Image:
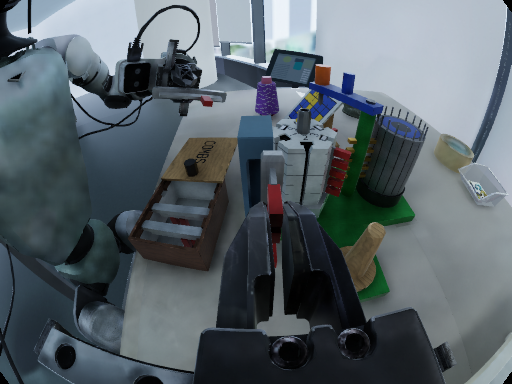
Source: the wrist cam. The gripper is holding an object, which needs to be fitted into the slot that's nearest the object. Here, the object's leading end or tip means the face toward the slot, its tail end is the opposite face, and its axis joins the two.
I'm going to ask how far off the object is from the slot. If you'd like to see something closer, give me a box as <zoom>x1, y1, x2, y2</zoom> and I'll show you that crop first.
<zoom>150, 30, 420, 300</zoom>
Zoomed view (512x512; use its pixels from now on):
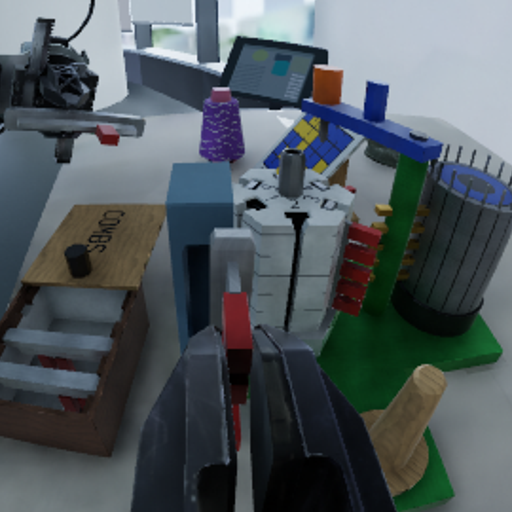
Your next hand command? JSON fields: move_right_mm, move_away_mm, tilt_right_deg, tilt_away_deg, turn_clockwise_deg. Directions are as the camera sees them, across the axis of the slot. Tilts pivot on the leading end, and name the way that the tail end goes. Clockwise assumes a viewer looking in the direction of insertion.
{"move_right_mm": -8.9, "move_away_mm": 19.4, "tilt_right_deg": -1, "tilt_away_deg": 0, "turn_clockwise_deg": -1}
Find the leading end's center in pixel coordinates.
(227, 329)
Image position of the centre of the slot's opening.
(203, 329)
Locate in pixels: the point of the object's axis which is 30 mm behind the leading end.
(232, 404)
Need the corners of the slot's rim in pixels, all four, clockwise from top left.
(181, 245), (218, 244), (219, 388), (192, 388)
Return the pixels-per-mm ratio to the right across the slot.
2.5
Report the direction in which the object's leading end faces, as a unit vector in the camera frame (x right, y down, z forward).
[0.00, -0.69, 0.72]
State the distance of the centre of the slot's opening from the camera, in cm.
16.5 cm
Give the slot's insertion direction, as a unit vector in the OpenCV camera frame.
[0.02, -0.69, 0.73]
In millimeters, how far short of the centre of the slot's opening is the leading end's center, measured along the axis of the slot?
18.4 mm
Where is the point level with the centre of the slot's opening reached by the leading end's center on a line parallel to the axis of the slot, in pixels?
(226, 293)
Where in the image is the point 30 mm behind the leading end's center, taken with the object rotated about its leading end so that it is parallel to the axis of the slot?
(230, 404)
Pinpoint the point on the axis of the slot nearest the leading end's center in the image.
(202, 365)
